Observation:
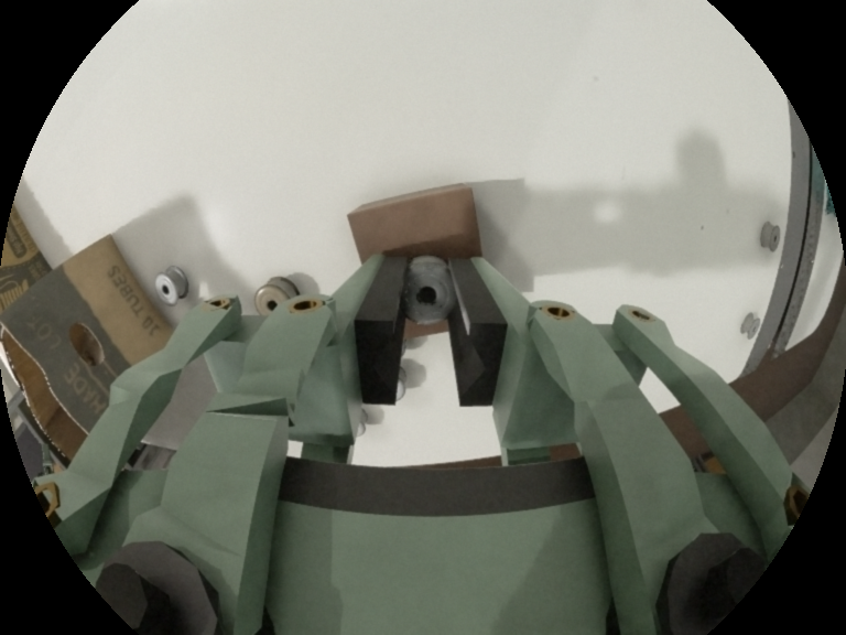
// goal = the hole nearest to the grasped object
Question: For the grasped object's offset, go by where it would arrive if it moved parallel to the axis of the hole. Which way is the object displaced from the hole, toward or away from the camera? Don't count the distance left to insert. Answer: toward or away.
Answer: toward
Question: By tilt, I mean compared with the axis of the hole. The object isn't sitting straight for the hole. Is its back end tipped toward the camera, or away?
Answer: Toward
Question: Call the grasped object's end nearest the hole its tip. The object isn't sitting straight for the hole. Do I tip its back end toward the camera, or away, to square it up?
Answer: Away
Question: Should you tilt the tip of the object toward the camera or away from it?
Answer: toward
